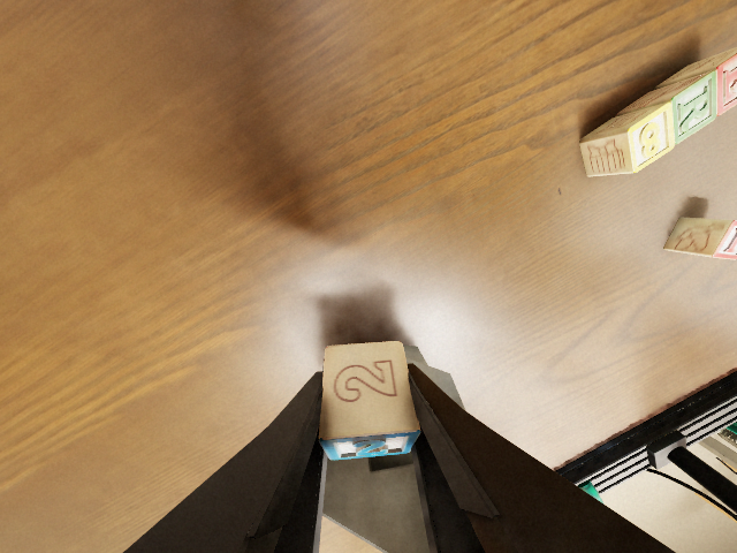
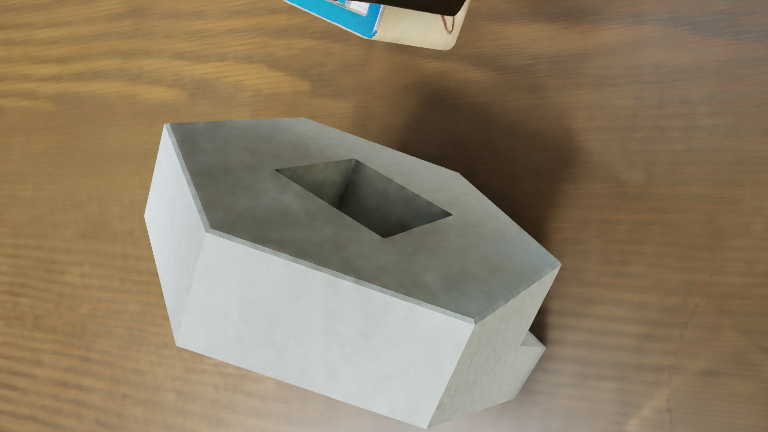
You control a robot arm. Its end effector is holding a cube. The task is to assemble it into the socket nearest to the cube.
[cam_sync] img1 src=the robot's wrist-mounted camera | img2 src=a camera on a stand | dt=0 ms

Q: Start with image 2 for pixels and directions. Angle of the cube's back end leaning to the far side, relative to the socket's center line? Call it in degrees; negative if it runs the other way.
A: 0

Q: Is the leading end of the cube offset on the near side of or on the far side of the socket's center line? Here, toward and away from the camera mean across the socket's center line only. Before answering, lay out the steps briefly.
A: Image 2: leading end at (363, 25), socket at (367, 193)
Image 1: leading end at (367, 412), socket at (394, 428)
Let g be the gap along the axis, d the offset away from image 2's camera, and s the offset to the right in image 2
s ≈ -13.0 mm
In image 2 it looks 34.2 mm out along the axis: 0.94 g + 0.35 d + 0.02 s = 34.2
In image 1 it looks -12.3 mm across the axis (right is positive): -0.89 d + 0.45 s = -12.3
Solving: g = 34.0 mm, d = 7.2 mm
=> far side

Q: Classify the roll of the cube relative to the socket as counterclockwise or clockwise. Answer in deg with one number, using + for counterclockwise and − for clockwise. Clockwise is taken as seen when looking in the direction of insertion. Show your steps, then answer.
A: Across its leading end, its midline runs from (316, 4) to (414, 48)
Matched to the socket, that would run from (313, 3) to (417, 48)
So it's rolled about 4° clockwise
=> -4

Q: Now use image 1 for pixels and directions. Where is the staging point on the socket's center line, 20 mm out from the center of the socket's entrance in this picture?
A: (398, 416)

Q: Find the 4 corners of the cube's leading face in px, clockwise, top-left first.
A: (333, 379), (396, 374), (409, 453), (330, 460)

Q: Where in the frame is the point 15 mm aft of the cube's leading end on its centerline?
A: (367, 399)

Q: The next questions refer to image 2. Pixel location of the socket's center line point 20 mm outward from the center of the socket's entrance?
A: (396, 112)

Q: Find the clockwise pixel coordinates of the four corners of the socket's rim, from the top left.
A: (273, 169), (354, 158), (453, 215), (384, 238)

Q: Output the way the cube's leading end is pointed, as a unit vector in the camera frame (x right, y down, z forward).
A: [-0.31, 0.87, 0.37]

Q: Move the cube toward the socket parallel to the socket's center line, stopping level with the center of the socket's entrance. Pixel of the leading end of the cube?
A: (317, 165)

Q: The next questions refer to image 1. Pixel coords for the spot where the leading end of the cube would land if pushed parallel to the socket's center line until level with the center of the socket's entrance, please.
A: (366, 435)

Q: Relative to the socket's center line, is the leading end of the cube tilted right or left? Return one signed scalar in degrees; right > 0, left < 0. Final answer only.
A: 1

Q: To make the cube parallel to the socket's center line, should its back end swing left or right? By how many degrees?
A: right, 1°
